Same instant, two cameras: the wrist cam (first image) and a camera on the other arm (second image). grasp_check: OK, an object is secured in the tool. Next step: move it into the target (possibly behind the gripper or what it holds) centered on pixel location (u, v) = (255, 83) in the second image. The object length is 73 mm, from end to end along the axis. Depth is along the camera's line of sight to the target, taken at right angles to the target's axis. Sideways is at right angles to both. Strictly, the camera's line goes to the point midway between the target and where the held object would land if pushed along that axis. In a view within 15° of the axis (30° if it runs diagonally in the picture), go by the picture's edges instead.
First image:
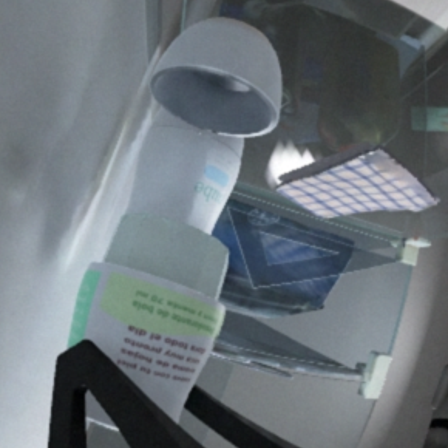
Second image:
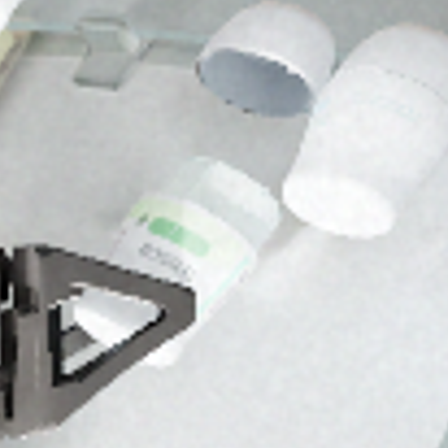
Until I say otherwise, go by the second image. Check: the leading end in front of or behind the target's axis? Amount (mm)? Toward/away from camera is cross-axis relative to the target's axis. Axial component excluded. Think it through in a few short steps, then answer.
The second image: leading end at [232, 189], target at [255, 83]
The first image: leading end at [173, 239], target at [212, 106]
Let g be the gap along the axis, d the offset away from the second image's camera, and s the offset to the right in the second image
s ≈ 12.9 mm
In the second image it looks 41.7 mm out along the axis: 0.88 g + 0.48 d - 0.01 s = 41.7
In the first image it looks 2.3 mm across the axis (right is positive): -0.89 d - 0.46 s = 2.3
Solving: g = 52.6 mm, d = -9.3 mm
So: in front, 9.3 mm
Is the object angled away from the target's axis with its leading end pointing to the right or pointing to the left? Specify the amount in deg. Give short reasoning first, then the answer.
Leading end at [232, 189]
50 mm back along its center line: [155, 290]
If it were straight, that would be at [178, 296]
The difference has a component of 23.4 px to the left
At about 2.54 px/mm, that's 23.4 / 2.54 = 9.2 mm
Its rear end leans asin(9.2 / 50) = 11° that way, so its leading end points to the right
So: right, 11°
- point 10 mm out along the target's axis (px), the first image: [204, 128]
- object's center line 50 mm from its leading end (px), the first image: [131, 359]
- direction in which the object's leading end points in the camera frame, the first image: [0.30, -0.82, 0.50]
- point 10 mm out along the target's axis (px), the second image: [244, 102]
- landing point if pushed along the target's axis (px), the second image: [290, 85]
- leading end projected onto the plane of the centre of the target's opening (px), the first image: [212, 123]
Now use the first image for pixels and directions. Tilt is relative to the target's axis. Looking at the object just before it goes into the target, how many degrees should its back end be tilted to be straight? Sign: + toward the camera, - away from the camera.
-12°
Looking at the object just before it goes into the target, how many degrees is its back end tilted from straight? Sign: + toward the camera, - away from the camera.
+12°
